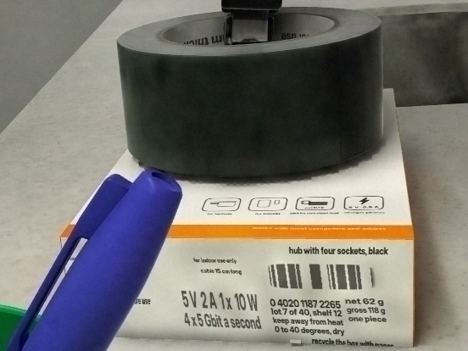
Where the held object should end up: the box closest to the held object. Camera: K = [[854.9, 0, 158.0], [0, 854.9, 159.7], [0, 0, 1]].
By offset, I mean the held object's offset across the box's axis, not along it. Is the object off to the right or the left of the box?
It's off to the left.

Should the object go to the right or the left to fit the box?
It should go to the right.

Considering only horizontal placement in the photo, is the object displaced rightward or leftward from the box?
It's displaced leftward.

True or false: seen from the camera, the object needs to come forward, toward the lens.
True
